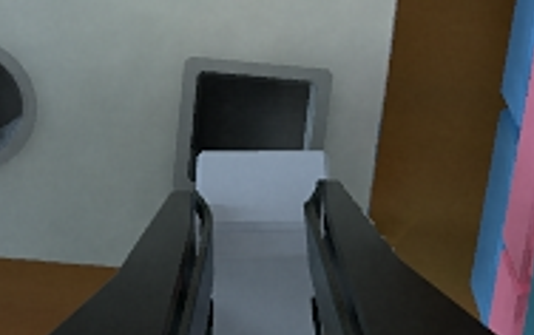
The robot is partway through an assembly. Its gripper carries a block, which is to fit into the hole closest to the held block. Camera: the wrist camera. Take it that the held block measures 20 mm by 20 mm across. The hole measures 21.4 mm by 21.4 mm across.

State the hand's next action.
Swing the block's rear end 15° closer to the camera, pivoting on its leading end. Turn it 6° clockwise, as seen from its rear end. Move the block 2 mm left and 2 mm farther from the camera. Then push it straight in.
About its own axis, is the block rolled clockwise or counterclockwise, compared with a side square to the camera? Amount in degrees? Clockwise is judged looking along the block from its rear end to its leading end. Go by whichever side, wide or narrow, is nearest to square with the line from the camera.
Clockwise, 2°
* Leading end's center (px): (262, 199)
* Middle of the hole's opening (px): (251, 131)
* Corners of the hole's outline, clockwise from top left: (197, 70), (317, 81), (304, 191), (186, 181)
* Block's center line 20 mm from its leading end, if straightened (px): (263, 268)
